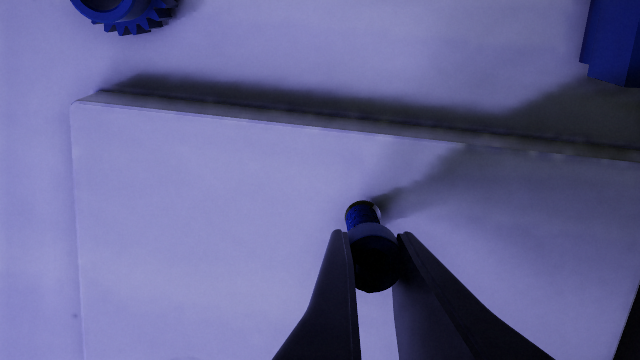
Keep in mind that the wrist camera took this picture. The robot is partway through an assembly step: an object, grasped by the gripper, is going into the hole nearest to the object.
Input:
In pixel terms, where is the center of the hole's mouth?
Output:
[362, 217]
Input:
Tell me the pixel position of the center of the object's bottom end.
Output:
[361, 218]
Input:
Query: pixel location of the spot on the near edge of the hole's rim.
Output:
[361, 200]
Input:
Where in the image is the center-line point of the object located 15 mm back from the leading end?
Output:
[366, 240]
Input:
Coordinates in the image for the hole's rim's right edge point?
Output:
[380, 215]
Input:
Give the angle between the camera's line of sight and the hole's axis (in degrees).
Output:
23.5
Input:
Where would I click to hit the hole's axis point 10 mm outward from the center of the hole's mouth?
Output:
[364, 233]
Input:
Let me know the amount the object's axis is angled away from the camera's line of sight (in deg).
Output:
19.8
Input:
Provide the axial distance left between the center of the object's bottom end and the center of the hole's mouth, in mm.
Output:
1
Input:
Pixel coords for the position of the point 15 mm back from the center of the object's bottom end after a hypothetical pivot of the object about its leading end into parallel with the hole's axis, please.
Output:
[364, 245]
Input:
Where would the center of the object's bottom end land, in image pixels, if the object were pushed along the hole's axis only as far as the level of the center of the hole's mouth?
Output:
[361, 216]
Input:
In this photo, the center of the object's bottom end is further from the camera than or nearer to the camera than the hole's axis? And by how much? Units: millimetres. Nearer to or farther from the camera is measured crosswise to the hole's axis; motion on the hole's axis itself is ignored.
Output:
0 mm
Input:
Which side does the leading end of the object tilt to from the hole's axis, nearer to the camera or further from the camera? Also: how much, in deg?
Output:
4.1° further
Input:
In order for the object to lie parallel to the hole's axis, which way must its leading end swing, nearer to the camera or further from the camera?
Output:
nearer
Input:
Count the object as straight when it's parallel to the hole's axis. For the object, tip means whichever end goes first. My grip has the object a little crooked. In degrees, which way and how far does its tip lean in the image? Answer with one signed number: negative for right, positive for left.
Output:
2.0°
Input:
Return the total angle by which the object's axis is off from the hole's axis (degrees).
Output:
4.5
